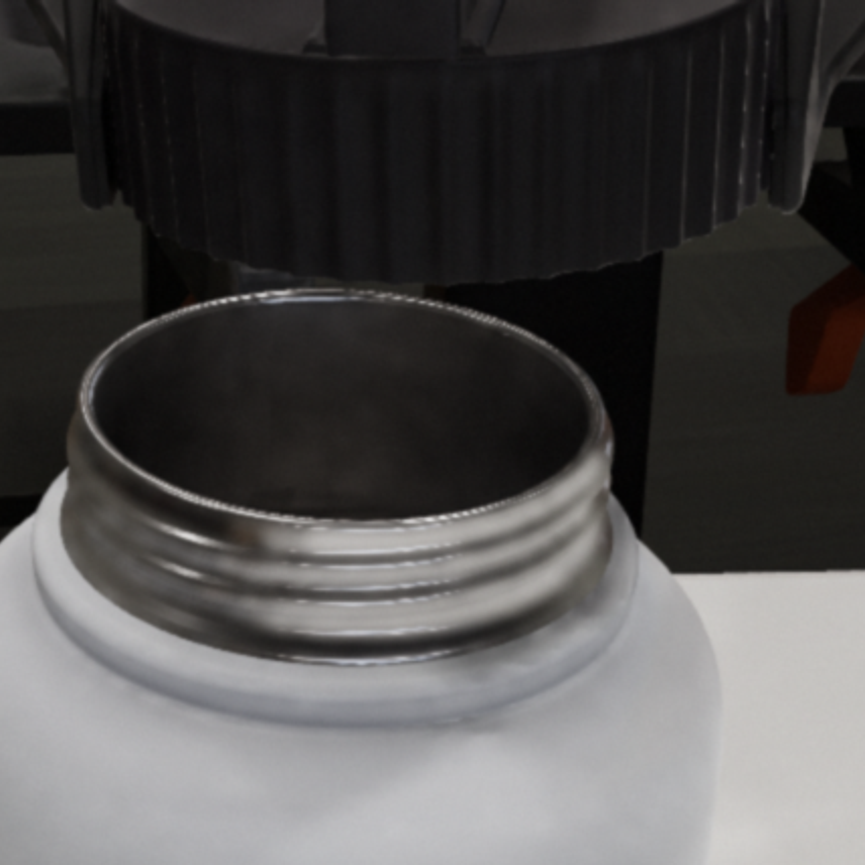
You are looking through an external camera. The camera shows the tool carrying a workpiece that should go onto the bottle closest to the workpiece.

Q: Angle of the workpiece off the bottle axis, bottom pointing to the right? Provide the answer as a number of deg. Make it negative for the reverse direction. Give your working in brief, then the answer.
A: Bottom at (445, 167)
10 mm back along its center line: (443, 74)
If it were straight, that would be at (450, 76)
The difference has a component of 7.7 px to the left
At about 9.76 px/mm, that's 7.7 / 9.76 = 0.8 mm
Its upper end leans asin(0.8 / 10) = 5° that way, so its bottom points to the right
Final answer: 5

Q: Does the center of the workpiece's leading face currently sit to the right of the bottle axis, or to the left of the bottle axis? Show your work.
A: Bottom at (445, 167), bottle at (342, 395)
Gap along the axis ≈ 26.7 mm
Pushed straight on, it lands at (432, 396)
Its miss has a component of 89.5 px to the right
Scale that way ≈ 9.23 px/mm
Offset = 89.5 / 9.23 = 9.7 mm
Final answer: right

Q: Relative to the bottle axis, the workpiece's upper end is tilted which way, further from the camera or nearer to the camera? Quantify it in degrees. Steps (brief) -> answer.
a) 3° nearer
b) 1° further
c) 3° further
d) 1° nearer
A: If it were straight, the workpiece would be seen about 68° from end-on
It's seen about 71° from end-on
Its upper end leans 71 - 68 = 3° further from the camera, so its bottom points nearer to the camera
Final answer: c
